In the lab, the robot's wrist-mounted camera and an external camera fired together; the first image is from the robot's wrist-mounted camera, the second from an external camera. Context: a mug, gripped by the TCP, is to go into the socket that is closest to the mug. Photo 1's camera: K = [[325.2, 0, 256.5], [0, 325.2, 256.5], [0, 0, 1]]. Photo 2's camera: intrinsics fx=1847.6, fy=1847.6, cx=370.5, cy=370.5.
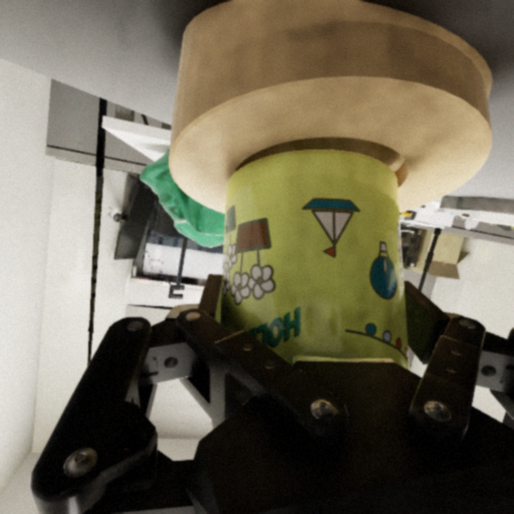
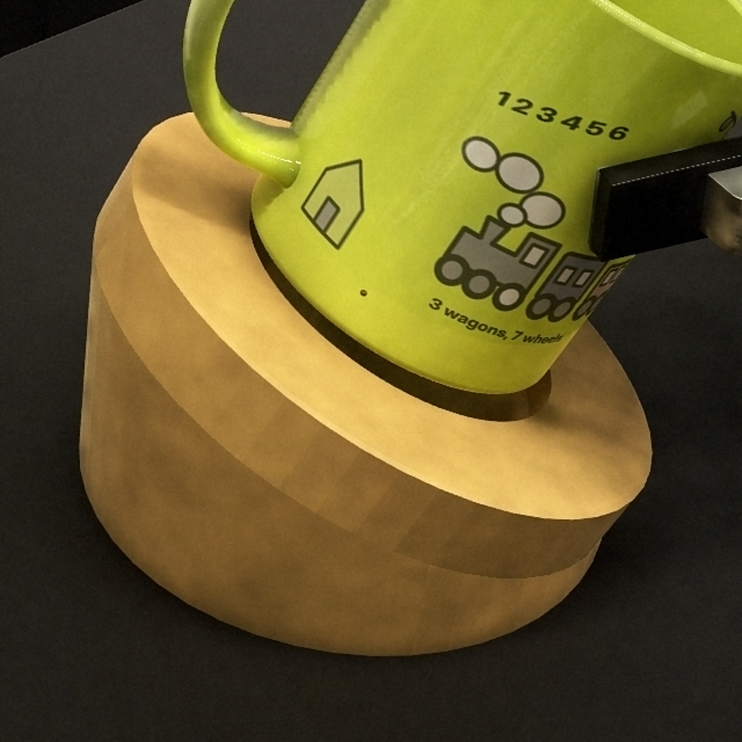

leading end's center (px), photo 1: (308, 189)
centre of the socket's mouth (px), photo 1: (316, 184)
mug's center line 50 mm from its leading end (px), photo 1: (308, 286)
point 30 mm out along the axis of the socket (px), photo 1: (317, 240)
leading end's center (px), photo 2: (399, 279)
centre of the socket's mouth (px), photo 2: (404, 298)
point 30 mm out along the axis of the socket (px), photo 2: (470, 203)
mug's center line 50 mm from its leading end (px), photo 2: (509, 117)
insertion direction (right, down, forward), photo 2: [-0.52, 0.73, 0.45]
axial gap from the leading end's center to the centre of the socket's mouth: 0.0024 m
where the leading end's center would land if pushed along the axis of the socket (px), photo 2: (394, 286)
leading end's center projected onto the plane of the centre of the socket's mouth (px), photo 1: (308, 184)
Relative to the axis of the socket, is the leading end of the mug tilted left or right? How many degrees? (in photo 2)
right, 1 degree
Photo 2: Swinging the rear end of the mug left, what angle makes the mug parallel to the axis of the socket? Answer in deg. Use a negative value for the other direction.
-1
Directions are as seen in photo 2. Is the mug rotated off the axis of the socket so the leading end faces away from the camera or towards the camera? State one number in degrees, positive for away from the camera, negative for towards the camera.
+1
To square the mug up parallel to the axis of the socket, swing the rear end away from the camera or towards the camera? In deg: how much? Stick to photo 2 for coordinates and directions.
away, 1 degree
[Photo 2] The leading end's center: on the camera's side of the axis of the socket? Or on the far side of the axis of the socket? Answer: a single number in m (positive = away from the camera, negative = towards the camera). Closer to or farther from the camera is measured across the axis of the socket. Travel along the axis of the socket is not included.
+0.0021
